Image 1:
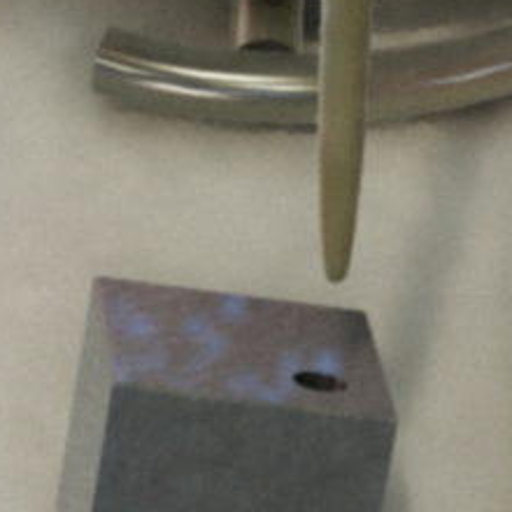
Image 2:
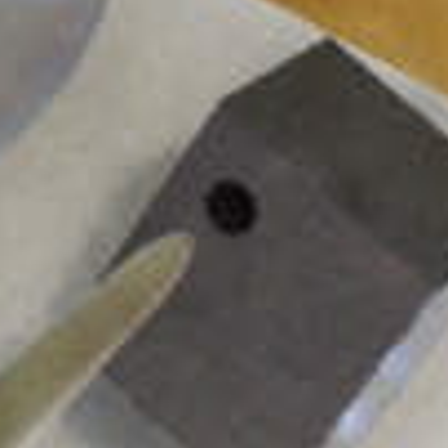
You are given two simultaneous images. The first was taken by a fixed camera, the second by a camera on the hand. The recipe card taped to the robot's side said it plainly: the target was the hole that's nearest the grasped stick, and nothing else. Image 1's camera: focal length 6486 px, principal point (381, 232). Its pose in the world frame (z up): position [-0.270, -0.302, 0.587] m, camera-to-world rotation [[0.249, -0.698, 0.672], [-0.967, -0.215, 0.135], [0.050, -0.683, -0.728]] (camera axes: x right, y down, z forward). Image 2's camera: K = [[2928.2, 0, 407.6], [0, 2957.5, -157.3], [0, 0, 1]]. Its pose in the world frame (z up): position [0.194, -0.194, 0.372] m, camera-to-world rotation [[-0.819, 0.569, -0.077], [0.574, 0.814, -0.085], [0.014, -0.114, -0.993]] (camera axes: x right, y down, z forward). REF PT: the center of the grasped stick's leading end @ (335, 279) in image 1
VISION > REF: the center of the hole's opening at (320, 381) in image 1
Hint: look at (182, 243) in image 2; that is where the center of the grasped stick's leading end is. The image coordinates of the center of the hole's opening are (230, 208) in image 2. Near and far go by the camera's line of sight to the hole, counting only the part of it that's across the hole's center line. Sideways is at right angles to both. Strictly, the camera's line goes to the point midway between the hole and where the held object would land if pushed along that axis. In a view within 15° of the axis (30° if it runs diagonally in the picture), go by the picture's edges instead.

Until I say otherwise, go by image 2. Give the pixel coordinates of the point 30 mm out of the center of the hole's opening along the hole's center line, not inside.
(97, 296)

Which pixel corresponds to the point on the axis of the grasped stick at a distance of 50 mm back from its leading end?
(88, 335)

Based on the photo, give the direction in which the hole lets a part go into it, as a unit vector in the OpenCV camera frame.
[0.40, -0.19, 0.90]

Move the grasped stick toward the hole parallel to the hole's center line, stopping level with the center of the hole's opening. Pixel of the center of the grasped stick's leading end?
(234, 208)

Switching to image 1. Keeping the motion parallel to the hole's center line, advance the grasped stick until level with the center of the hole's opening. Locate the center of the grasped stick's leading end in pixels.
(317, 382)

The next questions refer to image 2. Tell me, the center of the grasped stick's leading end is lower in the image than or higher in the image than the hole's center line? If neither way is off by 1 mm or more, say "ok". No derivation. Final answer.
ok

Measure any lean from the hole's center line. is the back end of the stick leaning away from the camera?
no

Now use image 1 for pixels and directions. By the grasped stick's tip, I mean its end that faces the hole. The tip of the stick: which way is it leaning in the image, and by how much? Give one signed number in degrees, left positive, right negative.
-6°
